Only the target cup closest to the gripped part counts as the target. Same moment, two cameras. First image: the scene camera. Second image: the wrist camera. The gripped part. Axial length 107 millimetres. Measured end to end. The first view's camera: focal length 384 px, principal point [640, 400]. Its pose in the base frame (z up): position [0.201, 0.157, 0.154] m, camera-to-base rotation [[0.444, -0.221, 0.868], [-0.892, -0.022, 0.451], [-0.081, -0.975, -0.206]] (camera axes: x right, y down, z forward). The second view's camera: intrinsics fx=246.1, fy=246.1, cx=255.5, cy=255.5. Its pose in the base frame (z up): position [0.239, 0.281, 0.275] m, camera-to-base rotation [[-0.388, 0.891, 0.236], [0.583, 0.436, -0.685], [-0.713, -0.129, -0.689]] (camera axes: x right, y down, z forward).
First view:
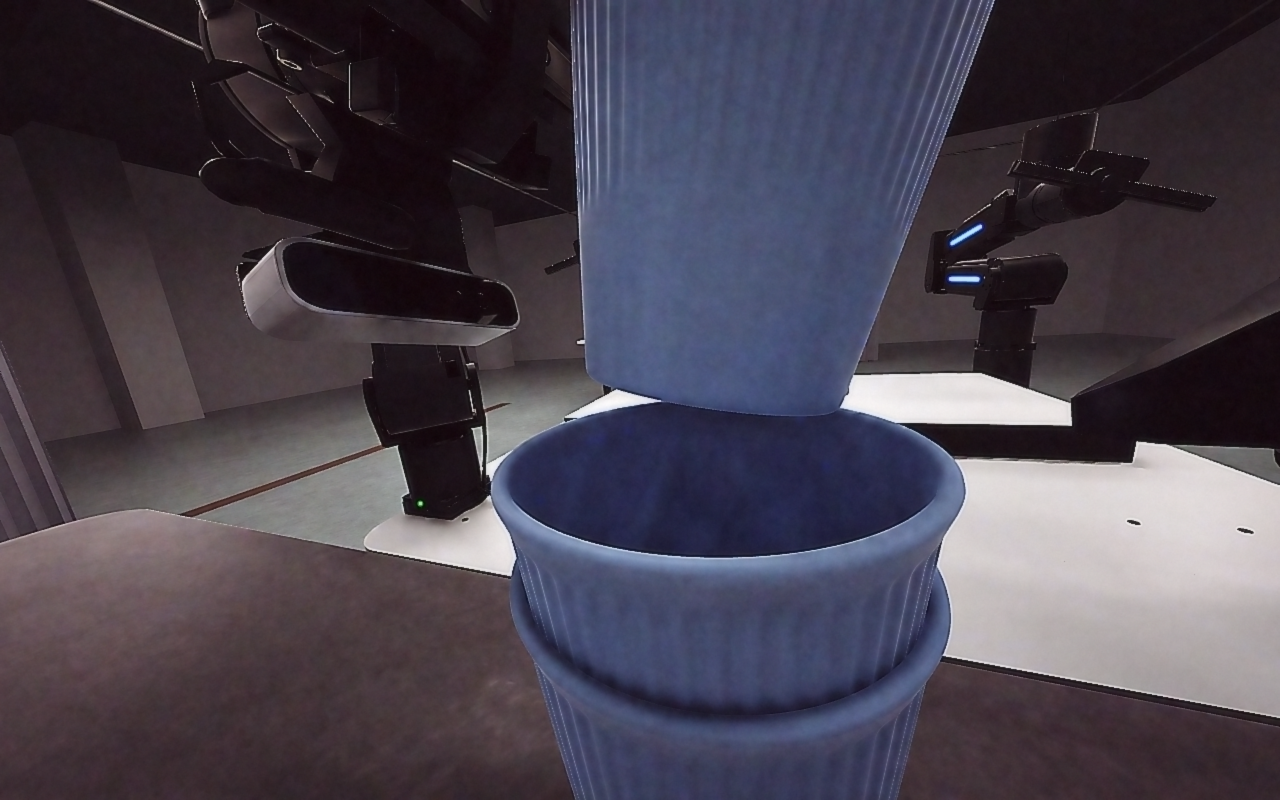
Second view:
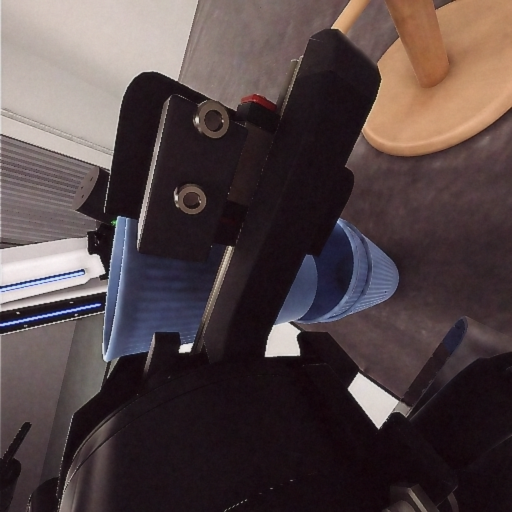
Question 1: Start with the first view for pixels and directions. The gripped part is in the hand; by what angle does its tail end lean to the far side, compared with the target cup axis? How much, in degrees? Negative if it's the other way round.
+2
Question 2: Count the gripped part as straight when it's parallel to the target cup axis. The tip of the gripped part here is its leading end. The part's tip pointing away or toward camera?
toward
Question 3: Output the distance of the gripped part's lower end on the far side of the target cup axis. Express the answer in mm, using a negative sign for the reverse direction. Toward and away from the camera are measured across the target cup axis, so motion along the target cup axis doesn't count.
+12.5
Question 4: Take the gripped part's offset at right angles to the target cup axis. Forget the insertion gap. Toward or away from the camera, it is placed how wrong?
Too far away from the camera
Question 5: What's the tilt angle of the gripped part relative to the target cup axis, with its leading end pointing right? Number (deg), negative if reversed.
-11
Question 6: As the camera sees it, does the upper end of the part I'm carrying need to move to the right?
No
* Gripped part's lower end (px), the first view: [706, 386]
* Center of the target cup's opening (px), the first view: [703, 440]
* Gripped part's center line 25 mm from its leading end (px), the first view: [723, 274]
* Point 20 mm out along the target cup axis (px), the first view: [698, 342]
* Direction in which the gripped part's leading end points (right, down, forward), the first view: [-0.11, 0.97, 0.19]
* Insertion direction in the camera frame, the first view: [0.08, 0.98, 0.21]
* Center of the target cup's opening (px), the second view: [301, 264]
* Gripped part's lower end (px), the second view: [288, 280]
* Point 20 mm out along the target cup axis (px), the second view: [283, 261]
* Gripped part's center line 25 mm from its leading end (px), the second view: [259, 277]
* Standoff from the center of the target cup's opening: 8.9 mm
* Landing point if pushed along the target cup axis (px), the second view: [296, 280]
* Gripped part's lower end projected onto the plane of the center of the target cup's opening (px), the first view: [708, 423]
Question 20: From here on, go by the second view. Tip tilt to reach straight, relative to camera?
11° away from the camera.
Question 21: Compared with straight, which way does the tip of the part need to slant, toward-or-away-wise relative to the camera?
Away from the camera
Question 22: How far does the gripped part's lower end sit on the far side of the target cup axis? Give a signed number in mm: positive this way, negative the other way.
+2.4
